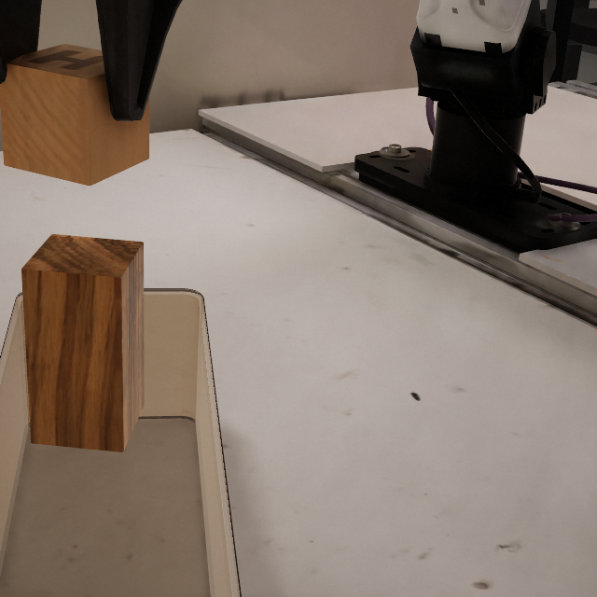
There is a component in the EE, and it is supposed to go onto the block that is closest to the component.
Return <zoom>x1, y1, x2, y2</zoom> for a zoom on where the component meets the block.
<zoom>0, 0, 360, 360</zoom>
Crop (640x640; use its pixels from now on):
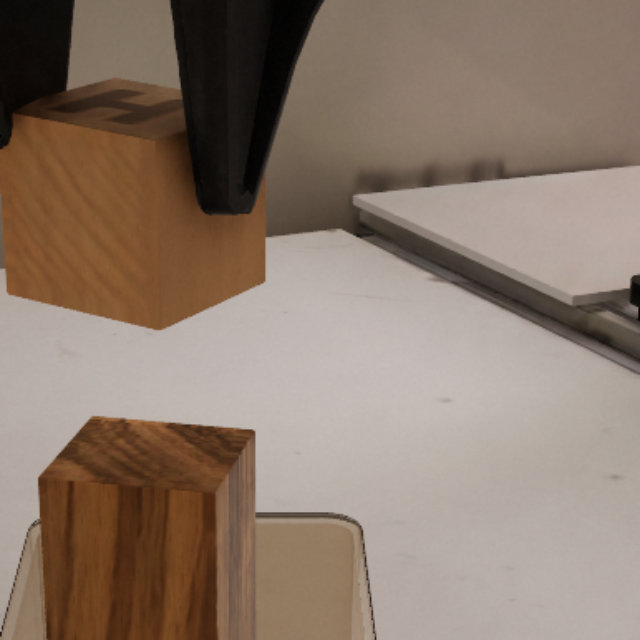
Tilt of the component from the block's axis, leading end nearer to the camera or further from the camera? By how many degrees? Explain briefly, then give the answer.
If it were straight, the component would be seen about 73° from end-on
It's seen about 71° from end-on
Its top leans 73 - 71 = 2° nearer to the camera, so its leading end points further from the camera
=> 2° further
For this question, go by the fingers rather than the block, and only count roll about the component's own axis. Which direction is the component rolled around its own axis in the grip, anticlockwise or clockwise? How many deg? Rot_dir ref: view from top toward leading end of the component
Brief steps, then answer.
Across its leading end, its midline runs from [65, 271] to [215, 306]
Square in the fingers, that would run from [54, 277] to [225, 300]
So it's rolled about 13° clockwise
=> 13° clockwise
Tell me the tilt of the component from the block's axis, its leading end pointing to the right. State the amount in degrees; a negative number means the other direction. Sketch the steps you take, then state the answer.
Leading end at [139, 289]
20 mm back along its center line: [135, 167]
If it were straight, that would be at [135, 166]
The difference has a component of 0.2 px to the left
At about 6.51 px/mm, that's 0.2 / 6.51 = 0.0 mm
Its top leans asin(0.0 / 20) = 0° that way
=> 0
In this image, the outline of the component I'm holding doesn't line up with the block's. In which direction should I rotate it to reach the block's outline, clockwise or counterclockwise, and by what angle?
Counterclockwise, 21°.
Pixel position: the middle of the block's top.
[150, 451]
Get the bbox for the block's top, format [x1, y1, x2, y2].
[35, 413, 257, 493]
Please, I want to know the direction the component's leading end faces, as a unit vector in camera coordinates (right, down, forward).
[-0.06, 0.90, 0.43]
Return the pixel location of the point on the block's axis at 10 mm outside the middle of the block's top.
[149, 395]
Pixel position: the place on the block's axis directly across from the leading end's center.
[146, 291]
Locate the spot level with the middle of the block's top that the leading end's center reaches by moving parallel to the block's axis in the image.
[143, 449]
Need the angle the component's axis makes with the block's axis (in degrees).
2
